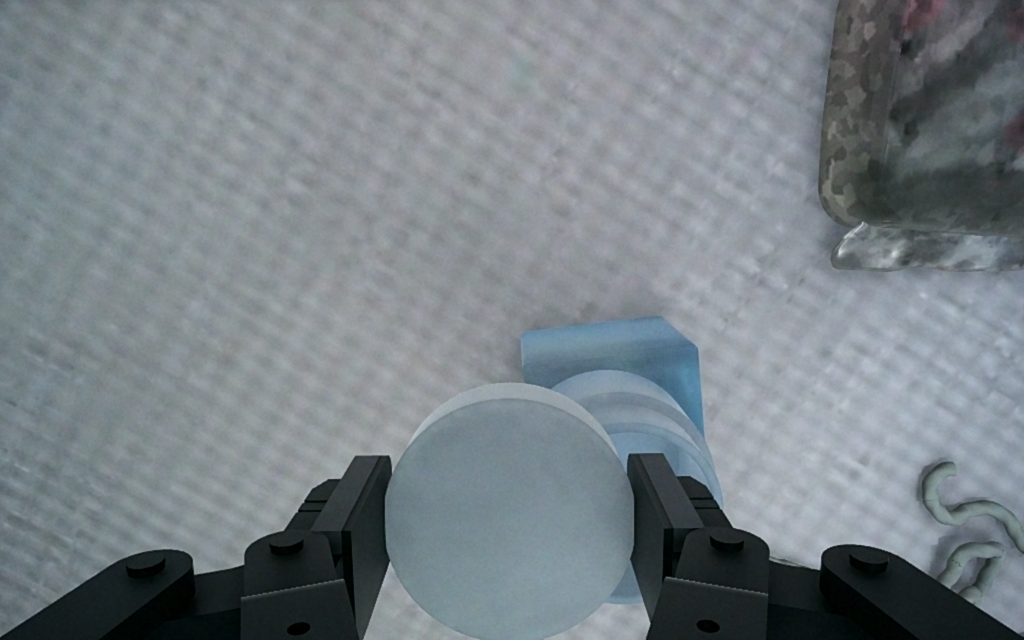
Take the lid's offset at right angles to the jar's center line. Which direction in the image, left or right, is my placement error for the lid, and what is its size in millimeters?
Left, 25 mm
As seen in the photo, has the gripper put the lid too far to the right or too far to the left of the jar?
It has put it too far to the left.
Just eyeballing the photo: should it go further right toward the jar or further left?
It should go further right.
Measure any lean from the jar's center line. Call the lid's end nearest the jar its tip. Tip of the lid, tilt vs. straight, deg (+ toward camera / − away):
-4°
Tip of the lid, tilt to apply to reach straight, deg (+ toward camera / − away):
4°
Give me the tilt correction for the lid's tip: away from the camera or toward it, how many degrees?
Toward the camera, 4°
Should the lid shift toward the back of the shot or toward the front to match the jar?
Toward the back
